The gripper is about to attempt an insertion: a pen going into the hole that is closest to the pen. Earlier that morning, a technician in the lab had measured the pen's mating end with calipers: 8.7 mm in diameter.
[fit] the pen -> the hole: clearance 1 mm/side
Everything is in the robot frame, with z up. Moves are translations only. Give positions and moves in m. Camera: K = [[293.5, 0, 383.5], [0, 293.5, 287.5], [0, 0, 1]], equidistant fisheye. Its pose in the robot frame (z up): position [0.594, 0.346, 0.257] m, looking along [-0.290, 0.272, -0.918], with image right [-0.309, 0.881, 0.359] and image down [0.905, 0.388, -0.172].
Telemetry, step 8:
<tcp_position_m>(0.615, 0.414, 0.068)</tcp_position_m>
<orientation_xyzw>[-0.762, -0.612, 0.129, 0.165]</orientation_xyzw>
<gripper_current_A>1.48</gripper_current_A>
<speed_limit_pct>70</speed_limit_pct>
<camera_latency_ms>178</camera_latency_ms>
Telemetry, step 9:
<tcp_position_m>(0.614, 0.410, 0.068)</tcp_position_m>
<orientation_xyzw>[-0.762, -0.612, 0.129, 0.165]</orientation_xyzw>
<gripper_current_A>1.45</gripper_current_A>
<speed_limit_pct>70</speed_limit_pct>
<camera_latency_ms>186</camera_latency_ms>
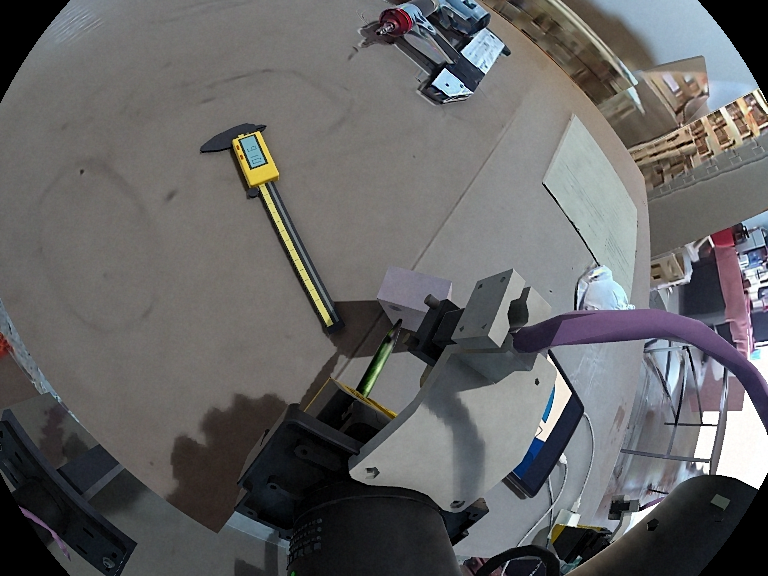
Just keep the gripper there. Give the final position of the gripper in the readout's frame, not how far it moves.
(0.614, 0.410, 0.068)
